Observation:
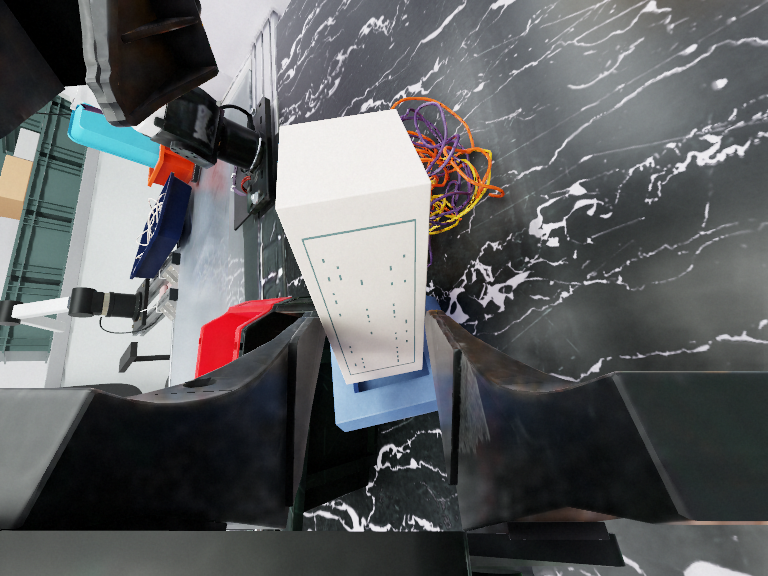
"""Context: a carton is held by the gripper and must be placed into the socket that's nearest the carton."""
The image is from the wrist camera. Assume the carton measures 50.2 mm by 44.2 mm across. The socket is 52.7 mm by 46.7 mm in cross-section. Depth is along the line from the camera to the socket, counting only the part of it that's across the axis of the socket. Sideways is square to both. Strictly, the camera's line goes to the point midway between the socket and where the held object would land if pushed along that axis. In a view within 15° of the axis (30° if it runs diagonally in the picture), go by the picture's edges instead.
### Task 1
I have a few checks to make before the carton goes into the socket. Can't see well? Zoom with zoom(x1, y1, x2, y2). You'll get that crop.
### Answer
zoom(110, 90, 530, 510)
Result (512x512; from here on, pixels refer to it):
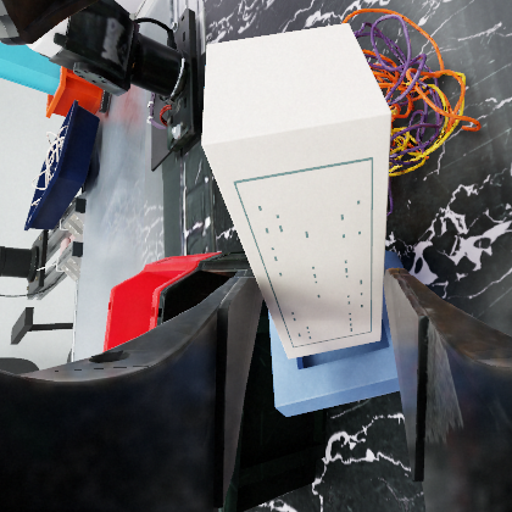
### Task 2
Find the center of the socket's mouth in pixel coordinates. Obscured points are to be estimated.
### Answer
(334, 311)
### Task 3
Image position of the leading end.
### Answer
(325, 304)
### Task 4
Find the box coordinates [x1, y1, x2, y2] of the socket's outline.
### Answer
[288, 261, 390, 370]
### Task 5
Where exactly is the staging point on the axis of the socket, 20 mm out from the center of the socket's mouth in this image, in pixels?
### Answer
(325, 293)
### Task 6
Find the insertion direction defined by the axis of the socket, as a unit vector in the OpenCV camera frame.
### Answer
[0.22, 0.60, 0.77]
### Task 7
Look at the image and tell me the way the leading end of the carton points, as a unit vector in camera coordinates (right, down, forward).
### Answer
[0.07, 0.63, 0.78]
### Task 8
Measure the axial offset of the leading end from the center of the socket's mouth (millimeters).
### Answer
12.2
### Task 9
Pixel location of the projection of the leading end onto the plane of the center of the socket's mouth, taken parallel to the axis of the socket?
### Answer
(331, 315)
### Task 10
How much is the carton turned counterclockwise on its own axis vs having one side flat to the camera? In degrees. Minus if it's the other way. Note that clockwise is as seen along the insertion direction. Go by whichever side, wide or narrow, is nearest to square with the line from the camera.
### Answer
+1
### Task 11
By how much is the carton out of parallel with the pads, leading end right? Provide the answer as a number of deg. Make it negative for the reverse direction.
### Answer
+1
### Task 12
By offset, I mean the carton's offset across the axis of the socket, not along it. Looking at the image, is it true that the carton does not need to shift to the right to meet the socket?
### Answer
No
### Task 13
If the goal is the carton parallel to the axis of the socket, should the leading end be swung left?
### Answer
No
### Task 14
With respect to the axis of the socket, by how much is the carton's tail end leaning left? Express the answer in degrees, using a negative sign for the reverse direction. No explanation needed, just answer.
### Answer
-8
